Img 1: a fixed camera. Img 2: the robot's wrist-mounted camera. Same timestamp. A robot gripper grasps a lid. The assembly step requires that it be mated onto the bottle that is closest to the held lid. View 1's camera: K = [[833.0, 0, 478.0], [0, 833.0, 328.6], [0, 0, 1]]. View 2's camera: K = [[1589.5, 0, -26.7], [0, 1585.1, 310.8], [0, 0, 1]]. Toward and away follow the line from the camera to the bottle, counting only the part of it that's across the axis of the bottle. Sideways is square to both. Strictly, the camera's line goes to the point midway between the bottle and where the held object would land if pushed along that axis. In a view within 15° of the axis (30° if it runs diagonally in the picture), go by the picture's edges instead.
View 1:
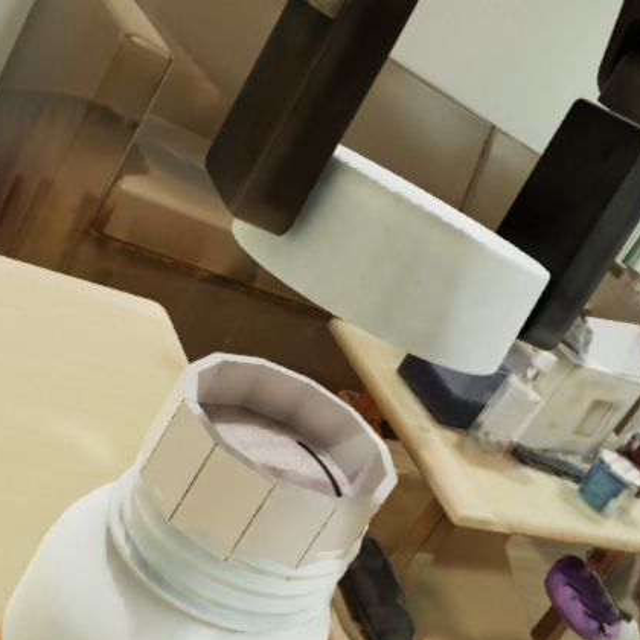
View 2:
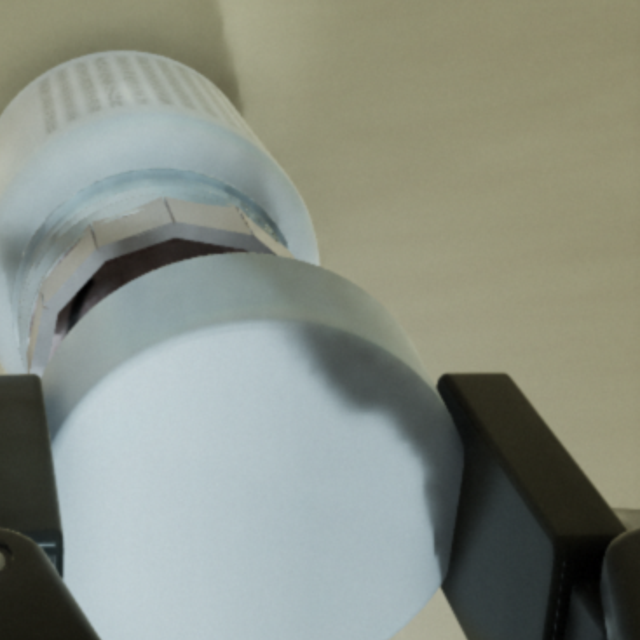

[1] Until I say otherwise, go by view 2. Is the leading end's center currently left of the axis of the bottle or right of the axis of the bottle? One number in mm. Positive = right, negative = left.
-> 2.5
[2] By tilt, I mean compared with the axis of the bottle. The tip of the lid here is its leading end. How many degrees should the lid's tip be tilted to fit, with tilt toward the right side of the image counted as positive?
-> -2°
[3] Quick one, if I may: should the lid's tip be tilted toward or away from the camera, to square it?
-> Away
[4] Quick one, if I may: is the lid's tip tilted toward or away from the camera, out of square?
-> Toward
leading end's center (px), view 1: (368, 296)
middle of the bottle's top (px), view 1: (295, 425)
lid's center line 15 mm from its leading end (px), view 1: (417, 209)
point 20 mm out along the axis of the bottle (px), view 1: (359, 325)
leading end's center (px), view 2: (228, 435)
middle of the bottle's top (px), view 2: (182, 367)
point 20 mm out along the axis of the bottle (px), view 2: (202, 428)
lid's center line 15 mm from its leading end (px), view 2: (249, 507)
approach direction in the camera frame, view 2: [0.01, -0.32, 0.95]
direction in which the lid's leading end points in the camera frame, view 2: [0.01, -0.42, 0.91]
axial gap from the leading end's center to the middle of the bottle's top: 25.4 mm
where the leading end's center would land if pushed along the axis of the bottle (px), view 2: (199, 357)
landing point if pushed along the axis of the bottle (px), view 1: (285, 427)
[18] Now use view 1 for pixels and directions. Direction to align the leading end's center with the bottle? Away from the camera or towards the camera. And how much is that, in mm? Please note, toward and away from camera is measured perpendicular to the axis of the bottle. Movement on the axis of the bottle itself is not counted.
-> away, 2.3 mm
